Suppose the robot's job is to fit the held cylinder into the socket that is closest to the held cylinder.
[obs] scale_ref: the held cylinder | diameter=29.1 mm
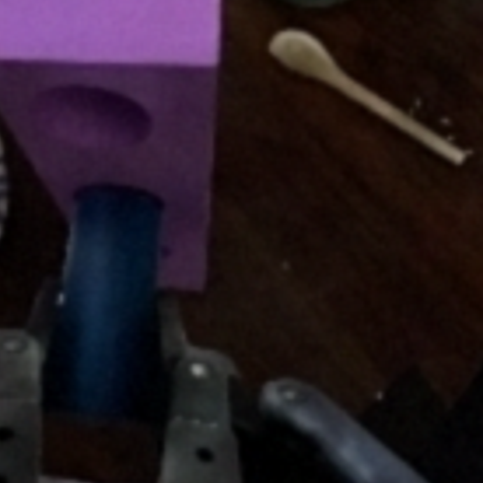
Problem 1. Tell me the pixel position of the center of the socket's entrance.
(118, 201)
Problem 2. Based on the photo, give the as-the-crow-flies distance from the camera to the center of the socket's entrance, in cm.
17.9 cm
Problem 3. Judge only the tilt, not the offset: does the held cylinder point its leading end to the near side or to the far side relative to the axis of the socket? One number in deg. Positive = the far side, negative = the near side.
7
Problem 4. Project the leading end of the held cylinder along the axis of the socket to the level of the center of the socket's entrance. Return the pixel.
(120, 201)
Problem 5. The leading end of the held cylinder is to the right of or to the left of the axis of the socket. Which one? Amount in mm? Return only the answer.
0 mm
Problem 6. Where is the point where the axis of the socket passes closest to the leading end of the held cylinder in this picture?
(117, 210)
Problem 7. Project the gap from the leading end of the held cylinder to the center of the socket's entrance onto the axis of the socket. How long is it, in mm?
3 mm
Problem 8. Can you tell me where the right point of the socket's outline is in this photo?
(164, 207)
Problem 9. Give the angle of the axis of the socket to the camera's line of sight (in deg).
70°
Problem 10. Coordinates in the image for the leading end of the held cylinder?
(118, 210)
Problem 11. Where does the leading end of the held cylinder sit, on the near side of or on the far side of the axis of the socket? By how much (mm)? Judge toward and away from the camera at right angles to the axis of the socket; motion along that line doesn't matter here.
Hard to tell from this view: somewhere between 10 mm to the near side and 4 mm to the far side. I'd look again from closer, or from another side.
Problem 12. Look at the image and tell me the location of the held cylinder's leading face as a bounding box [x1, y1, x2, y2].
[75, 189, 162, 228]
